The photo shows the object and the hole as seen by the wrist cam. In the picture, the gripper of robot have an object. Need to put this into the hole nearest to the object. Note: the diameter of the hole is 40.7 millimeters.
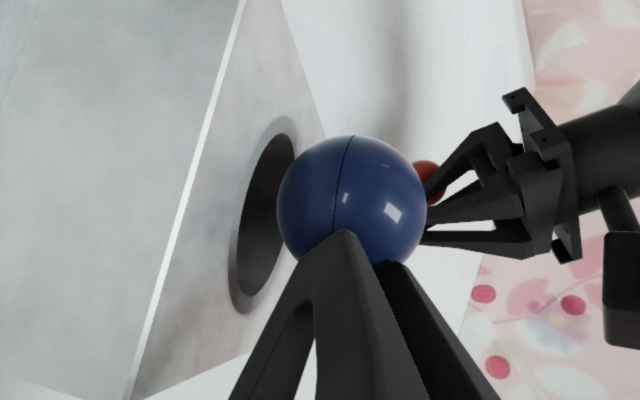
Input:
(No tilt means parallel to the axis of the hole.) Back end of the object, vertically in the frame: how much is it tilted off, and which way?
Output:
5°, up
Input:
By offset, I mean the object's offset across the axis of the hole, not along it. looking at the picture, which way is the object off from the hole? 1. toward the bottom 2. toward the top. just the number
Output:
2
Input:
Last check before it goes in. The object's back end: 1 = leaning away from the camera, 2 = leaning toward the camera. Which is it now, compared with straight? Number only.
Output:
2
